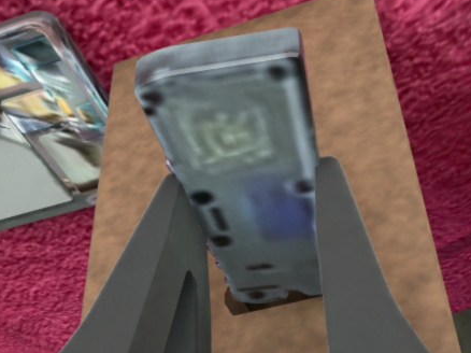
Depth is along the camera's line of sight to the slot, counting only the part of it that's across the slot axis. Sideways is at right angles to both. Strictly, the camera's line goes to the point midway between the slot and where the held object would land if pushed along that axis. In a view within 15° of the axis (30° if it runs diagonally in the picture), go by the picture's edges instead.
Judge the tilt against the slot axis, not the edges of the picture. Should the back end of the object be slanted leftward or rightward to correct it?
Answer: It should be slanted leftward.

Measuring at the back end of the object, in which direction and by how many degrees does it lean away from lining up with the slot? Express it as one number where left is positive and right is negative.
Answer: -5°

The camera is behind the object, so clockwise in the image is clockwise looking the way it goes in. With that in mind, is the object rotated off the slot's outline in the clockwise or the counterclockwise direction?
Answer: It's rotated off in the clockwise direction.

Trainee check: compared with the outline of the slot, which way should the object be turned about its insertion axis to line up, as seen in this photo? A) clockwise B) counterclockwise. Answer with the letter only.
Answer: B

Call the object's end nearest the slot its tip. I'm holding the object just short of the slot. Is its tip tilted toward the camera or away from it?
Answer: Away from the camera.

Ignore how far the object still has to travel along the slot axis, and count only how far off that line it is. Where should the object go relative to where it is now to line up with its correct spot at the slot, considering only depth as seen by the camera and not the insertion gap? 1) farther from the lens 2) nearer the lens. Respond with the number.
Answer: 1

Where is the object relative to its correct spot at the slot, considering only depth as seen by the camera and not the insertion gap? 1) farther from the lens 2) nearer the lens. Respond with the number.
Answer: 2
